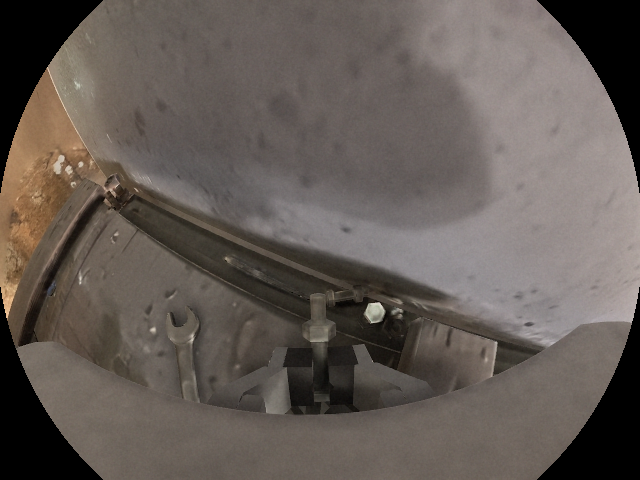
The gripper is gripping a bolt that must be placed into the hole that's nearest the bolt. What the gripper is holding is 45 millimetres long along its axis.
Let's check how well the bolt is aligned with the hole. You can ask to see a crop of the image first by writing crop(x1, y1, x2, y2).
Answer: crop(210, 260, 400, 450)
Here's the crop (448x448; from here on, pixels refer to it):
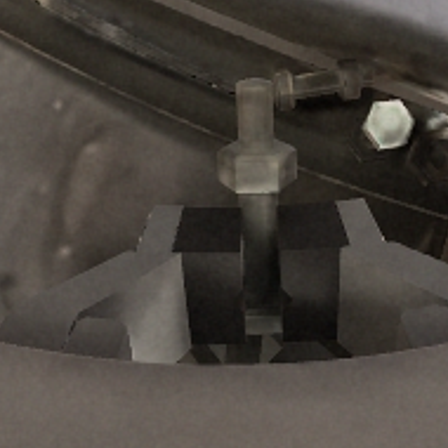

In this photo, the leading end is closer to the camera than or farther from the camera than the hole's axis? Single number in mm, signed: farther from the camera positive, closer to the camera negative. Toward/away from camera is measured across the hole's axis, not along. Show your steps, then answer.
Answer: Leading end at (263, 318), hole at (244, 346)
Gap along the axis ≈ 4.4 mm
Pushed straight in, it lands at (261, 336)
Its miss has a component of 11.1 px farther from the camera
Scale that way ≈ 3.27 px/mm
Offset = 11.1 / 3.27 = 3.4 mm
Answer: 3.4

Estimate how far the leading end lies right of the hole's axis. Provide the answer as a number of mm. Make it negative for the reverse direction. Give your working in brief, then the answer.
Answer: Leading end at (263, 318), hole at (244, 346)
Gap along the axis ≈ 4.4 mm
Pushed straight in, it lands at (261, 336)
Its miss has a component of 15.9 px right
Scale that way ≈ 5.68 px/mm
Offset = 15.9 / 5.68 = 2.8 mm
Answer: 2.8

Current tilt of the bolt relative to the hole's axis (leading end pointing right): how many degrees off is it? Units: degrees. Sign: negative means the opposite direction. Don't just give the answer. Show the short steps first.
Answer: Leading end at (263, 318)
30 mm back along its center line: (257, 169)
If it were straight, that would be at (276, 169)
The difference has a component of 19.2 px left
At about 6.3 px/mm, that's 19.2 / 6.3 = 3.0 mm
Its rear end leans asin(3.0 / 30) = 6° that way, so its leading end points right
Answer: 6

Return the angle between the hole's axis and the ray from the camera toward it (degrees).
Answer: 50

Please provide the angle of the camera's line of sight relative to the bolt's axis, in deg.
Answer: 53

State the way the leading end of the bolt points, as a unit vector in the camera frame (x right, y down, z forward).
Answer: [0.03, 1.00, -0.06]

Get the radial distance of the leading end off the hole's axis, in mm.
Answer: 4.4
